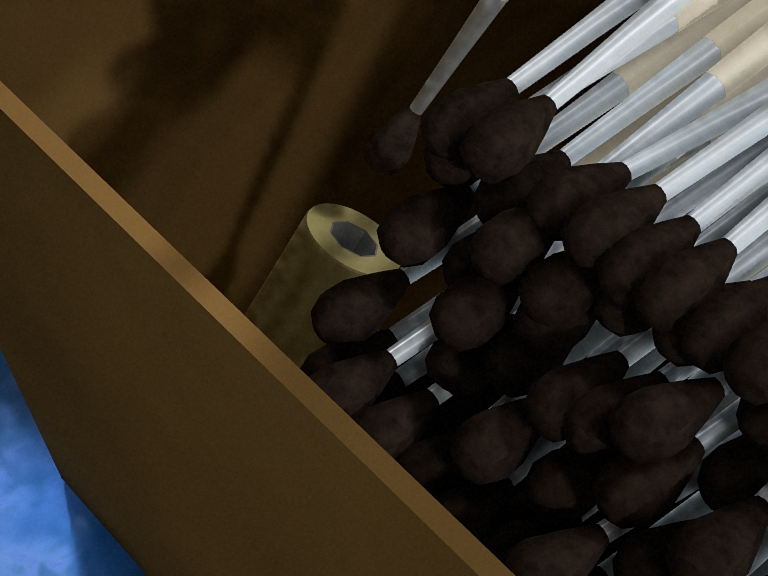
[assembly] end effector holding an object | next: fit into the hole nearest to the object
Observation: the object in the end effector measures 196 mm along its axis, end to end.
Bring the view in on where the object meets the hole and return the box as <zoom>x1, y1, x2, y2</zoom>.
<zoom>230, 70, 530, 370</zoom>
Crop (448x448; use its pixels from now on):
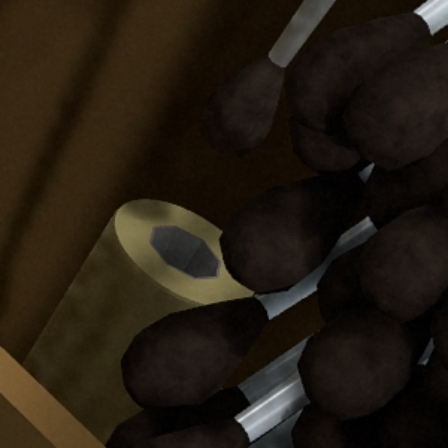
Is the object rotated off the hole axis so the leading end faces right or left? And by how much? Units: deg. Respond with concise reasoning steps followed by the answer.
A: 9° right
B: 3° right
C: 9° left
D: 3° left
Leading end at (216, 145)
30 mm back along its center line: (308, 15)
If it were straight, that would be at (299, 13)
The difference has a component of 9.2 px right
At about 5.86 px/mm, that's 9.2 / 5.86 = 1.6 mm
Its tail end leans asin(1.6 / 30) = 3° that way, so its leading end points left
Answer: D
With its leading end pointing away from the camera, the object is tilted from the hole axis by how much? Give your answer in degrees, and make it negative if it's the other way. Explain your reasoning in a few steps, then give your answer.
If it were straight, the object would be seen about 63° from end-on
It's seen about 65° from end-on
Its tail end leans 65 - 63 = 2° farther from the camera, so its leading end points closer to the camera
Answer: -2
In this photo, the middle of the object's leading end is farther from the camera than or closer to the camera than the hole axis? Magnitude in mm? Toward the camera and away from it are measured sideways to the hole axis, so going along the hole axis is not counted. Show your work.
Leading end at (216, 145), hole at (185, 252)
Gap along the axis ≈ 18.8 mm
Pushed straight in, it lands at (167, 224)
Its miss has a component of 13.7 px farther from the camera
Scale that way ≈ 2.75 px/mm
Offset = 13.7 / 2.75 = 5.0 mm
Answer: 5.0 mm farther
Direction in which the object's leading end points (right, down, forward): [-0.53, 0.71, 0.46]
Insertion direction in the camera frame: [-0.47, 0.72, 0.51]
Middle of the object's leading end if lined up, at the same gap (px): (235, 173)
